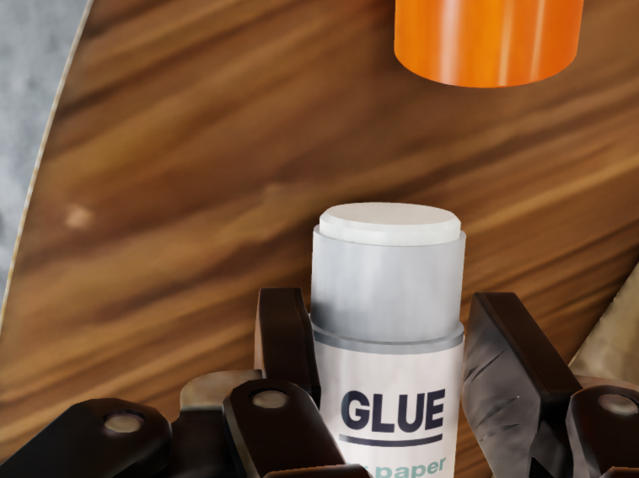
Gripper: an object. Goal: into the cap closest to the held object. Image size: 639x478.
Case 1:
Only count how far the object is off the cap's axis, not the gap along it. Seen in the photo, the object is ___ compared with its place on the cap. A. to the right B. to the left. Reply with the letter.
B

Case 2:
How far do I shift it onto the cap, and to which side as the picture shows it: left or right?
13.3 mm to the right

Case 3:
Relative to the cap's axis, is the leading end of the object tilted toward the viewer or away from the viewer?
away

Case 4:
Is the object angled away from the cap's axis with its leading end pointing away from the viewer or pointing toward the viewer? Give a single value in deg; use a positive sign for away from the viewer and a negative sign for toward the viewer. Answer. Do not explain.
+22.8

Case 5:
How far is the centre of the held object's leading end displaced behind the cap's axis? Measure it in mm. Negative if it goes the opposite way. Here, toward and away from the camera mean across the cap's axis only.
-11.5

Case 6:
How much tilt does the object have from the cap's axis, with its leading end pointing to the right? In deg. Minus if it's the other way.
+1.0

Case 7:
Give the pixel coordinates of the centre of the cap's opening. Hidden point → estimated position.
(484, 48)

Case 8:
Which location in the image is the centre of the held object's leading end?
(390, 211)

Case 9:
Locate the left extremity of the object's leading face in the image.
(320, 208)

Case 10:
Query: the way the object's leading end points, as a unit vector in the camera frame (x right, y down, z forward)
[0.01, -0.96, -0.27]

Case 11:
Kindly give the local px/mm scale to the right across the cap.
6.7

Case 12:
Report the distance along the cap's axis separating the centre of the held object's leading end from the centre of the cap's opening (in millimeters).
22.7 mm

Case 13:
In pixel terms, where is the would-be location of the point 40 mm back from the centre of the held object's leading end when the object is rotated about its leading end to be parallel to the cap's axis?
(387, 394)

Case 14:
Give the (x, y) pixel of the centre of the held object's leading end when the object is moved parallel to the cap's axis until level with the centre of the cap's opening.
(392, 81)
